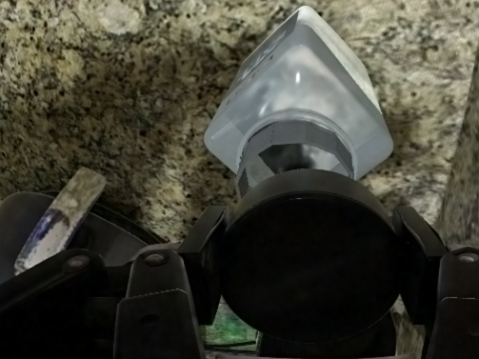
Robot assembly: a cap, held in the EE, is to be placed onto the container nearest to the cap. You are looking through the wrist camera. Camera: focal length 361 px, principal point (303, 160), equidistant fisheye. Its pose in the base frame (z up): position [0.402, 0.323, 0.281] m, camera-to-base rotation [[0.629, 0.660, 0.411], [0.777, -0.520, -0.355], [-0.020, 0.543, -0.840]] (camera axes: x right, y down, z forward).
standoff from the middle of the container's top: 33.3 mm
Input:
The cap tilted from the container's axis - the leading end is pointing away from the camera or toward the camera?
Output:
away
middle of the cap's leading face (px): (310, 246)
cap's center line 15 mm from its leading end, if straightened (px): (310, 282)
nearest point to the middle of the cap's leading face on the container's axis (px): (291, 253)
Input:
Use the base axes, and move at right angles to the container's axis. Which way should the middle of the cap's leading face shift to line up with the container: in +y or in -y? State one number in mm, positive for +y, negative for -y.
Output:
-7.2
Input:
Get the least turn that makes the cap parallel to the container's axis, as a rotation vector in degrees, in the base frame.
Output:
[8, 9, 0]
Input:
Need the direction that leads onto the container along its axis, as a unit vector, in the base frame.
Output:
[0.00, 0.00, -1.00]
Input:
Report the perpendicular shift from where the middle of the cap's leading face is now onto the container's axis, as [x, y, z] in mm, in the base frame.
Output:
[-1.3, -7.2, 0.0]
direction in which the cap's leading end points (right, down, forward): [0.01, -0.35, 0.94]
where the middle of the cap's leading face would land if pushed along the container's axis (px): (311, 185)
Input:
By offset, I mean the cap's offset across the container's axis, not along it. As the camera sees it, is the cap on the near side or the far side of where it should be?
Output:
the near side
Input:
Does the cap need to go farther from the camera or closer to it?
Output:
Farther from the camera, by 3.7 mm.
